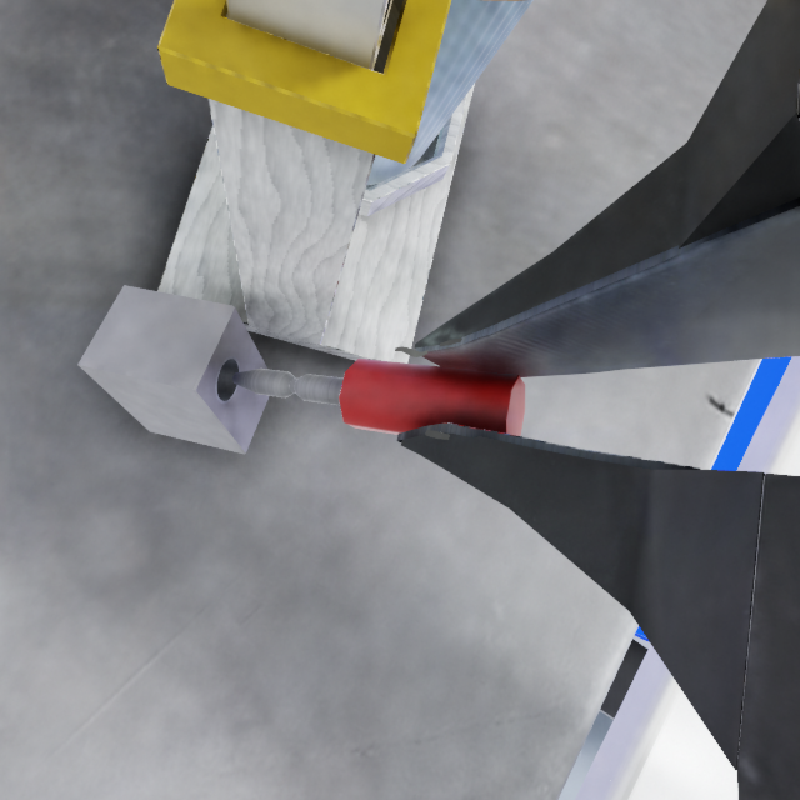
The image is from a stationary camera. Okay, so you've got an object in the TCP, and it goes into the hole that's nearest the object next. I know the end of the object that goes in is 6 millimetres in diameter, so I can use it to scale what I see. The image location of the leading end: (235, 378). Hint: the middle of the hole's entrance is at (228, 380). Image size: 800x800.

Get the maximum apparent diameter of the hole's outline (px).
43 px
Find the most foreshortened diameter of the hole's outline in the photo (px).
20 px
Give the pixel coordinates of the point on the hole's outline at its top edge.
(233, 359)
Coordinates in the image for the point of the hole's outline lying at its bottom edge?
(223, 401)
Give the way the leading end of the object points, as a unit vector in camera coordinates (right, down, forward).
[-0.91, -0.12, 0.40]
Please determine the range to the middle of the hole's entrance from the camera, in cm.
14.8 cm
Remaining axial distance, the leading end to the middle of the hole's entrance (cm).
0.17 cm
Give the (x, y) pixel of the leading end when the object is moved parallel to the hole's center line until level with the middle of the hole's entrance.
(228, 376)
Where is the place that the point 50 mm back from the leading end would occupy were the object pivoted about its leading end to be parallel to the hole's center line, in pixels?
(443, 422)
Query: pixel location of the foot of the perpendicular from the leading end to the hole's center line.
(235, 381)
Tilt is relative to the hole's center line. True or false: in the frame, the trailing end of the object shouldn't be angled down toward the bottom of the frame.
False
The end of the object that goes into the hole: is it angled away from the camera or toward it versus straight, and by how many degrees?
Away from the camera, 13.1°
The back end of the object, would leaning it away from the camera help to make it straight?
Yes
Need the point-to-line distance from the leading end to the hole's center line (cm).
0.08 cm
